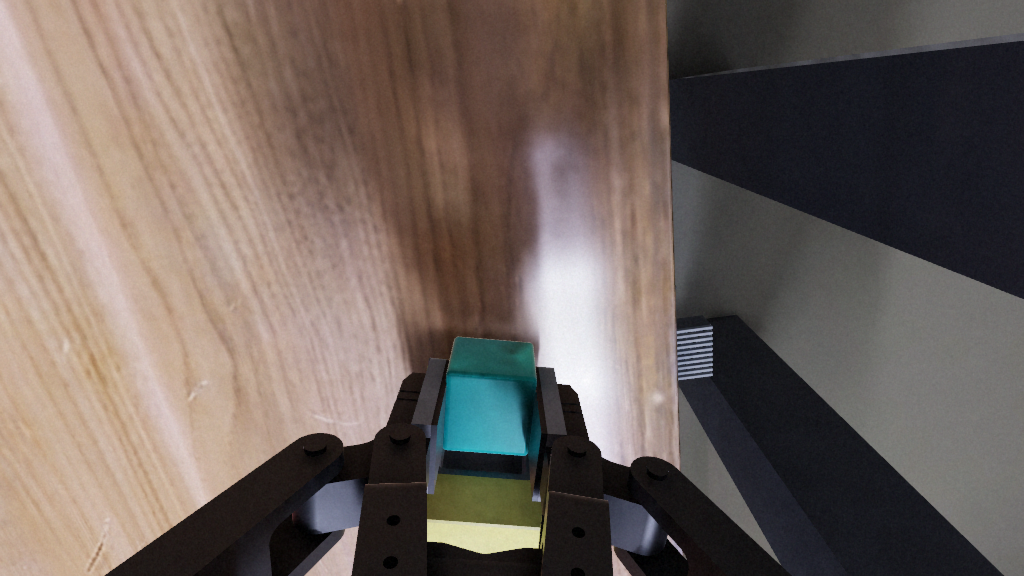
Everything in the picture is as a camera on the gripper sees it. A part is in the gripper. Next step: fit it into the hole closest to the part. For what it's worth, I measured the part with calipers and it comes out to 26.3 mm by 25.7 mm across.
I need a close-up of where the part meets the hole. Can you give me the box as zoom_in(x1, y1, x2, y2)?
zoom_in(410, 320, 610, 520)
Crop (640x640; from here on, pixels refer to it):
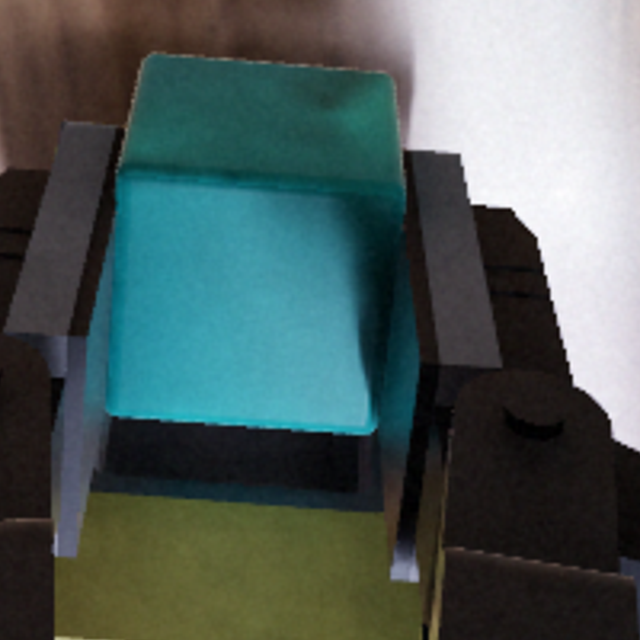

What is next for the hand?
Tilt the part's rear end 22 degrees toward the viewer, pivoting on its leading end. Move the part 2.8 mm away from the viewer. Then guide it straight in.

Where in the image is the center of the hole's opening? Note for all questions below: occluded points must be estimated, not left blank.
(241, 364)

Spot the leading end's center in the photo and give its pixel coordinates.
(244, 351)

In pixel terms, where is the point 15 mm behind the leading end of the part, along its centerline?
(256, 222)

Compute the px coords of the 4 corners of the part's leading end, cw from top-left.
(128, 272), (369, 291), (378, 441), (100, 421)

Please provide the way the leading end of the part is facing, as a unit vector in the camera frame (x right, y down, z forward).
[-0.09, 0.94, 0.33]

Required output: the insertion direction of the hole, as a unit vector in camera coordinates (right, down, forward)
[-0.08, 0.75, 0.66]

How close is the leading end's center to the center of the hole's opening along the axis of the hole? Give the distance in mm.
6.6 mm

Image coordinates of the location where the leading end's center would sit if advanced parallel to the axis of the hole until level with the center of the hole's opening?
(241, 388)
